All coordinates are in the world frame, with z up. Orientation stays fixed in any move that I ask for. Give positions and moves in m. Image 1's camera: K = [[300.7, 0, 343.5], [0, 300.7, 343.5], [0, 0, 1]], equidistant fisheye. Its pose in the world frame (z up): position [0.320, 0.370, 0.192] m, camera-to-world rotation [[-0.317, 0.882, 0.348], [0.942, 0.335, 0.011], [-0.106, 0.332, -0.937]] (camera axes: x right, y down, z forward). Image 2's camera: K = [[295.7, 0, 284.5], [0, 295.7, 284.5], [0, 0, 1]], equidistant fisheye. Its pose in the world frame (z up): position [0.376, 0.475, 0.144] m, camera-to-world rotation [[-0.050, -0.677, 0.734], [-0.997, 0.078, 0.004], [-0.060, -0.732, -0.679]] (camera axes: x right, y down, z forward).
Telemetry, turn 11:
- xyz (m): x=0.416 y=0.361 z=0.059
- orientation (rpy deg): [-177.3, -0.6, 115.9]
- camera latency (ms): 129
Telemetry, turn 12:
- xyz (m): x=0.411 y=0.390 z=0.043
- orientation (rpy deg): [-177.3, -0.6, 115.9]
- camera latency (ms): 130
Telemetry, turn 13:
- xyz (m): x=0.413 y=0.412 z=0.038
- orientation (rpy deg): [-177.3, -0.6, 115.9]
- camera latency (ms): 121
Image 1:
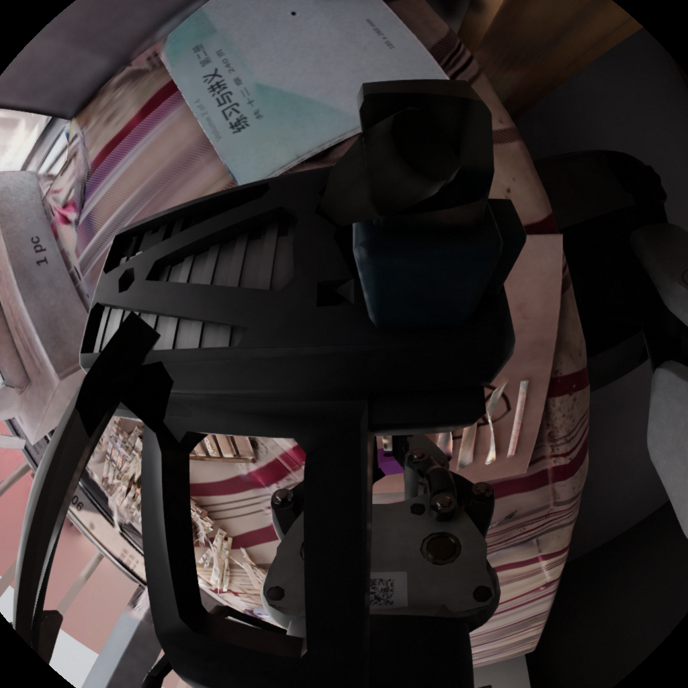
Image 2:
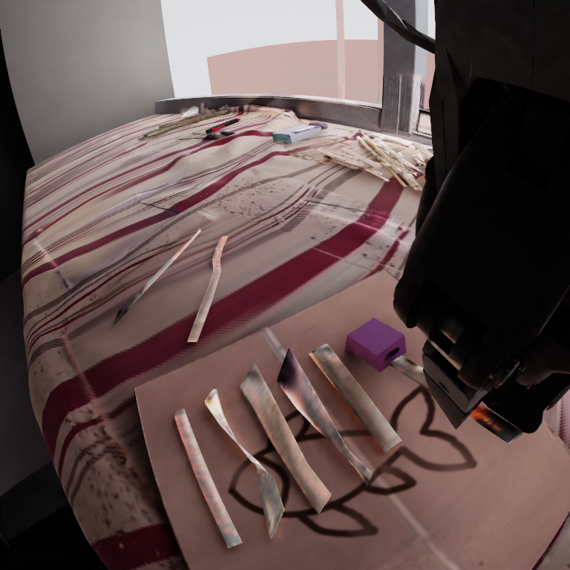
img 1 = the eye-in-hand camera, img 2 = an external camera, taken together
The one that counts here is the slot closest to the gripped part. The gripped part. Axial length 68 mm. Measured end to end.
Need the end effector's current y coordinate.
0.412
